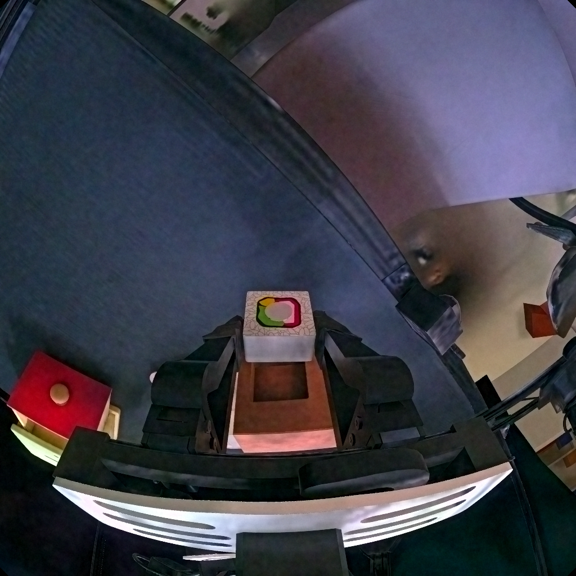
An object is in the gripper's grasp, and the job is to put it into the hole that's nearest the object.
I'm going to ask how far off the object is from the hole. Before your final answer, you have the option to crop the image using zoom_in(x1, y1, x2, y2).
zoom_in(200, 270, 350, 420)
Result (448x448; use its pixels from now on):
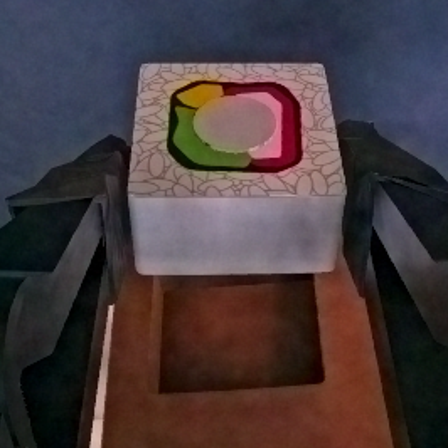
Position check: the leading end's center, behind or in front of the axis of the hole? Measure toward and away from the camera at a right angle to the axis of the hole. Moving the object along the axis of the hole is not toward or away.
behind
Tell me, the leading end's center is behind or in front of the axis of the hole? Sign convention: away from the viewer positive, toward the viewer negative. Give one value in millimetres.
3.8
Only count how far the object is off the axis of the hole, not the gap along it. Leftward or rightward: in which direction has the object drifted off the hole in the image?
Rightward
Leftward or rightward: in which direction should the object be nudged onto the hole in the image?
Leftward
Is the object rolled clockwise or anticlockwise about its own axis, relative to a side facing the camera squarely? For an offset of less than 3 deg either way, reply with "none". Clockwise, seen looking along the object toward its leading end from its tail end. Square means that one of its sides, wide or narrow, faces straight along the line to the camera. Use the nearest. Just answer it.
none
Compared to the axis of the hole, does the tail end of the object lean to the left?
no
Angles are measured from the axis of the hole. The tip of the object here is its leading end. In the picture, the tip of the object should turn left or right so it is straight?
right
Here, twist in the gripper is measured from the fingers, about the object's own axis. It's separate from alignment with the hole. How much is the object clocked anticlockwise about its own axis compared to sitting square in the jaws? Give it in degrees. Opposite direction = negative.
0
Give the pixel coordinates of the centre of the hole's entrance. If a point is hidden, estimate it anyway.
(234, 317)
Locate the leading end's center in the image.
(233, 204)
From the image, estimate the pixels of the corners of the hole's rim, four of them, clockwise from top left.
(154, 258), (311, 247), (326, 383), (146, 394)
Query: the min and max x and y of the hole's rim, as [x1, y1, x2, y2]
[146, 247, 326, 394]
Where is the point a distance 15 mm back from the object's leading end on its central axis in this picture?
(234, 149)
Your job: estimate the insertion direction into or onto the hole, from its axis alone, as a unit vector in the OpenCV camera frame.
[0.08, 0.80, 0.60]
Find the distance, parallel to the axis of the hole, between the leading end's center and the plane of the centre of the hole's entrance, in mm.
33.6 mm
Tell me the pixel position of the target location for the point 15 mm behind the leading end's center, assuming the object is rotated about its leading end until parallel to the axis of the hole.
(224, 150)
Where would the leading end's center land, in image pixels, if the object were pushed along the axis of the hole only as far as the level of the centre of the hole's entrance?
(248, 301)
